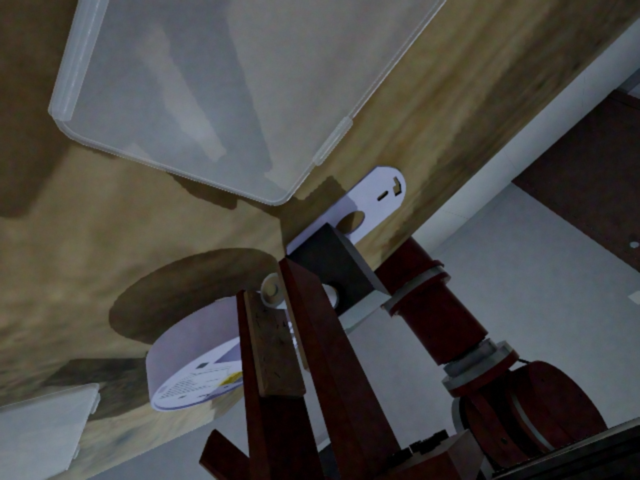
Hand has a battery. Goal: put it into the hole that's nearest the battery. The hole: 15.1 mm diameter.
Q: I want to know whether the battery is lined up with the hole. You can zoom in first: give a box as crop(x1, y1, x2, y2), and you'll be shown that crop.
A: crop(290, 250, 390, 350)
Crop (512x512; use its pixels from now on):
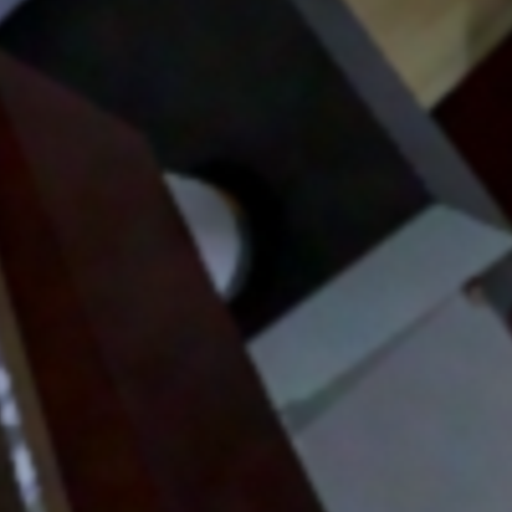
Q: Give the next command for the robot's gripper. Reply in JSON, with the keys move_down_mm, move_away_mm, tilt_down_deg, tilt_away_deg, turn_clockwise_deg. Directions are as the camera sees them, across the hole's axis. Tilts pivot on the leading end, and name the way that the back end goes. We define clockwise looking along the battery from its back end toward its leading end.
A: {"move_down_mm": -2.8, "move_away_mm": -0.1, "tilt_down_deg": -2, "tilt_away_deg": -1, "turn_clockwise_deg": 0}
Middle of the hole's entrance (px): [218, 226]
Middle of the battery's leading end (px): [195, 247]
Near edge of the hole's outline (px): [280, 240]
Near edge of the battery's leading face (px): [252, 261]
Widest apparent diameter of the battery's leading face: 133 px
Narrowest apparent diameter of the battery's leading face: 114 px
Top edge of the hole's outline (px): [233, 159]
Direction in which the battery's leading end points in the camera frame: [0.48, 0.26, 0.84]
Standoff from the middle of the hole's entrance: 4.5 mm
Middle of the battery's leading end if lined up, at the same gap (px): [202, 222]
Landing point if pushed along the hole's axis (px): [212, 251]
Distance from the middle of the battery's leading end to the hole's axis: 2.8 mm
